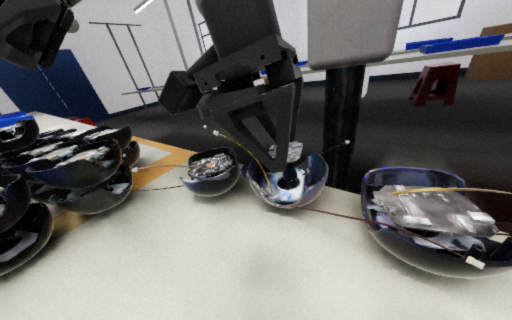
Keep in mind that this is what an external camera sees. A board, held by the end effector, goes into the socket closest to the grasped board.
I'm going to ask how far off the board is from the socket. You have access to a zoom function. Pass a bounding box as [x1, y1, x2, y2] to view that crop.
[220, 120, 320, 220]
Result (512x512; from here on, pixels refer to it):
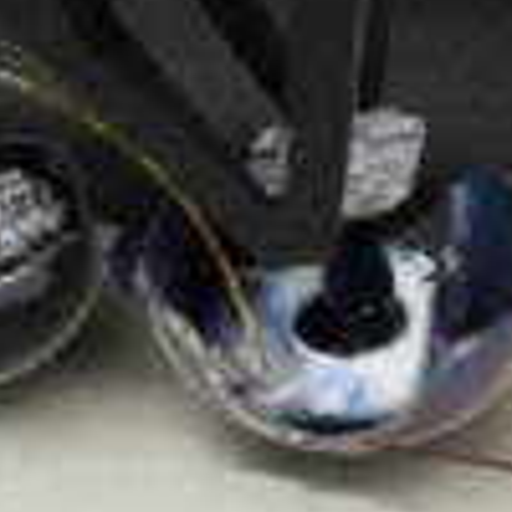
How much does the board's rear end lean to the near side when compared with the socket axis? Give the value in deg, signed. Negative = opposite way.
-5
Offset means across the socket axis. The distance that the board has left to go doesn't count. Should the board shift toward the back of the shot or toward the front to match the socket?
Toward the front
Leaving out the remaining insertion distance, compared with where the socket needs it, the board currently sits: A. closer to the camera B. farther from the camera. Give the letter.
B
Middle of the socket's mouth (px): (344, 320)
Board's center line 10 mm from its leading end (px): (351, 254)
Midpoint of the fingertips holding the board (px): (326, 203)
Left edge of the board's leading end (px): (325, 298)
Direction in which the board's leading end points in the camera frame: [0.29, 0.87, 0.39]
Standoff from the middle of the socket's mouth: 5.2 mm
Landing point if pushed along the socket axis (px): (362, 310)
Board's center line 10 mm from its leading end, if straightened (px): (358, 255)
